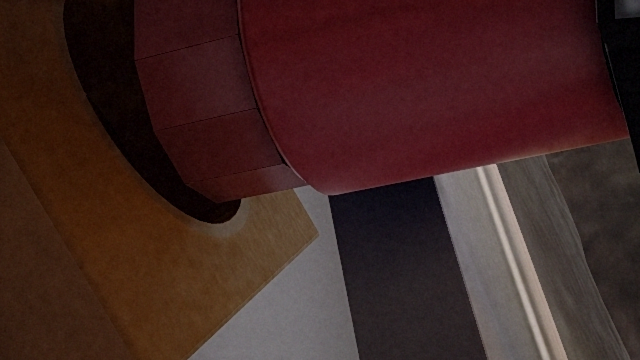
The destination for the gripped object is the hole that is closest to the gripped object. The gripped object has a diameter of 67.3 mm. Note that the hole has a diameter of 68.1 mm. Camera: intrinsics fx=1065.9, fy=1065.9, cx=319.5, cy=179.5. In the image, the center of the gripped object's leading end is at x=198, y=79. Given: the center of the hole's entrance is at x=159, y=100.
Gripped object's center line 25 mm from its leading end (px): x=292, y=57
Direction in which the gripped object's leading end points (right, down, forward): [-0.93, 0.18, 0.33]
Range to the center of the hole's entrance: 26.5 cm
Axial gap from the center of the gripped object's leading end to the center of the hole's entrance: 11.0 mm
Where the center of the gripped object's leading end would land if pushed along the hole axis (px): x=162, y=102

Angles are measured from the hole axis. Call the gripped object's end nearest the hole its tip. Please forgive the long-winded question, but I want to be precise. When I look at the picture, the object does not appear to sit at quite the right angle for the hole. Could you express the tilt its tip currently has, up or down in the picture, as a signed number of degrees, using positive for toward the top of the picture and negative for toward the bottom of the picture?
+17°

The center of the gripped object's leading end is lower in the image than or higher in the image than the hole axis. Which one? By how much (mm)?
0.8 mm lower

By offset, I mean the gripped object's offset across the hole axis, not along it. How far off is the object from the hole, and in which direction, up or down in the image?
0.8 mm down
